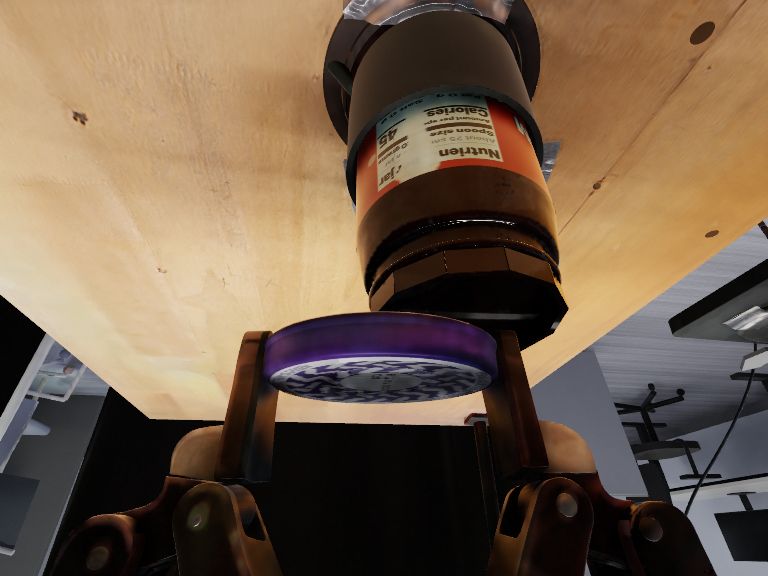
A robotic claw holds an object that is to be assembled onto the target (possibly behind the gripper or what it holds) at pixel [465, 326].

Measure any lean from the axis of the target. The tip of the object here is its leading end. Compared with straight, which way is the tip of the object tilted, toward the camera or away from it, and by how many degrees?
Toward the camera, 8°
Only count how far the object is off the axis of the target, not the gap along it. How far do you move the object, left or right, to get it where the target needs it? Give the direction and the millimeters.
26.5 mm right
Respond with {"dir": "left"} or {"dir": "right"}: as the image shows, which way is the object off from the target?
{"dir": "left"}
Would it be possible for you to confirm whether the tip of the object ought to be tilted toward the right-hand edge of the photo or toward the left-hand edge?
It ought to be tilted toward the left-hand edge.
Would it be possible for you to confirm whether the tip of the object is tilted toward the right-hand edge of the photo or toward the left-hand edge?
It is tilted toward the right-hand edge.
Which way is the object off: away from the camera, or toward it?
toward
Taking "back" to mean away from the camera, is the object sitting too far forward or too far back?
too far forward
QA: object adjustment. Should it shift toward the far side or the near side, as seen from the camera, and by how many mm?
Far side, 4.2 mm
